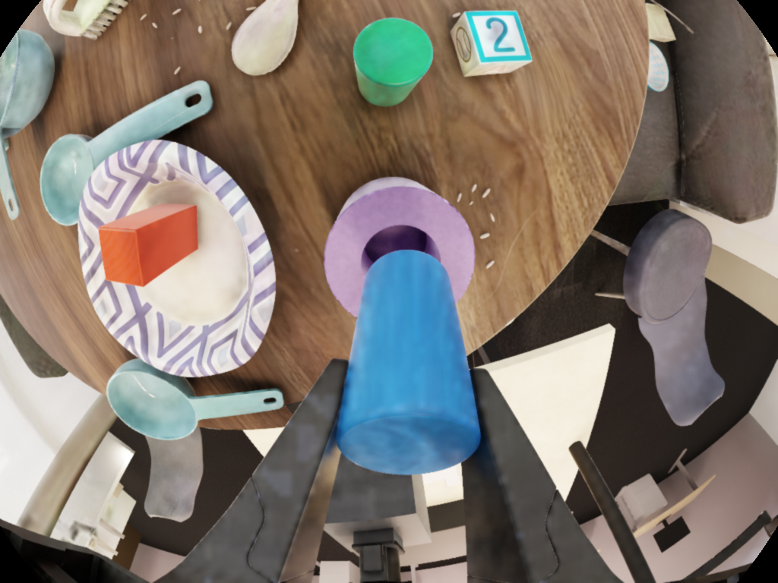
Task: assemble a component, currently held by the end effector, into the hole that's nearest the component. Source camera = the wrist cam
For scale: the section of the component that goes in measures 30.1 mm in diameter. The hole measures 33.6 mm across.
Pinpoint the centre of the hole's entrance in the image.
(401, 264)
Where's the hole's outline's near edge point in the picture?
(391, 226)
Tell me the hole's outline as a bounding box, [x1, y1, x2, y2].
[360, 225, 440, 299]
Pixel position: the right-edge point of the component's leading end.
(449, 279)
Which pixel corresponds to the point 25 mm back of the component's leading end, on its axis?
(408, 336)
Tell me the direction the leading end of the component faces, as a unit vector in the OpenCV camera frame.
[0.03, -0.57, 0.82]
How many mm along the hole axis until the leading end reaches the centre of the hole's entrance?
25 mm
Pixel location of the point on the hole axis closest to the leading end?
(407, 288)
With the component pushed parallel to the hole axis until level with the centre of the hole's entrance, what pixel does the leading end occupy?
(400, 262)
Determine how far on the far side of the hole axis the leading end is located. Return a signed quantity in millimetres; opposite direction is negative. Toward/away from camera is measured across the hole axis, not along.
-1
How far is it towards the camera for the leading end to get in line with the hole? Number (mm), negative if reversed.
-1
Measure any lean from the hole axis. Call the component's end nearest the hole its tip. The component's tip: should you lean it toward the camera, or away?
away
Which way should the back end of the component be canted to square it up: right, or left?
It should be canted right.
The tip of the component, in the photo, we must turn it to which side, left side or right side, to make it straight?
left
